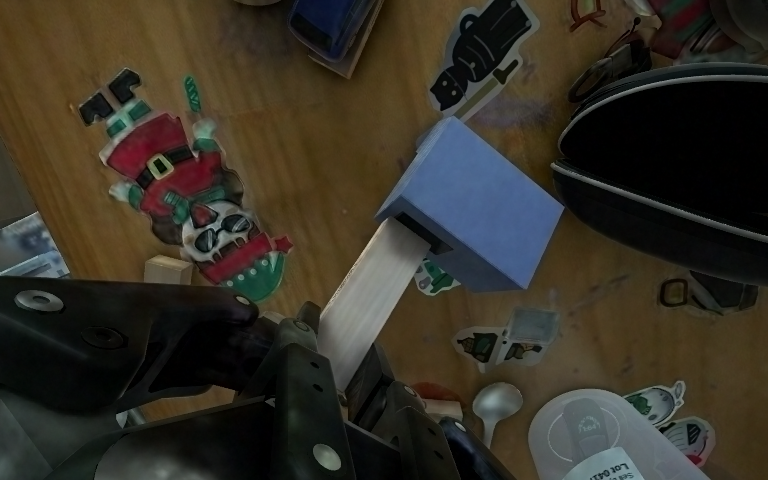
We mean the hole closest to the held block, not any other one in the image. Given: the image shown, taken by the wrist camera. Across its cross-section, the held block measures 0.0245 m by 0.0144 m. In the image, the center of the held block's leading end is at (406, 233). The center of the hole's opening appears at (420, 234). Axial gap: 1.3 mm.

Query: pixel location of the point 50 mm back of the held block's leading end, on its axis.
(350, 322)

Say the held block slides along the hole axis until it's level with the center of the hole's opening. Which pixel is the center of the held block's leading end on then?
(407, 231)

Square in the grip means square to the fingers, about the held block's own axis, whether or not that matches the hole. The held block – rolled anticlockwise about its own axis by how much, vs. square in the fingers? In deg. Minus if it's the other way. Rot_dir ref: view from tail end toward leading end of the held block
+2

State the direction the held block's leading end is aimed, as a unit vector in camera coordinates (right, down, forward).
[0.52, -0.79, 0.31]

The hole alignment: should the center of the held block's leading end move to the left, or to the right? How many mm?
right, 6 mm

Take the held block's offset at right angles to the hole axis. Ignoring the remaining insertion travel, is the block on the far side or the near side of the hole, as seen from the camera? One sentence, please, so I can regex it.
It is on the far side.

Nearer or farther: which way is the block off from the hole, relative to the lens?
Farther

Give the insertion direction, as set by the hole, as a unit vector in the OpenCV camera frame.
[0.52, -0.79, 0.32]
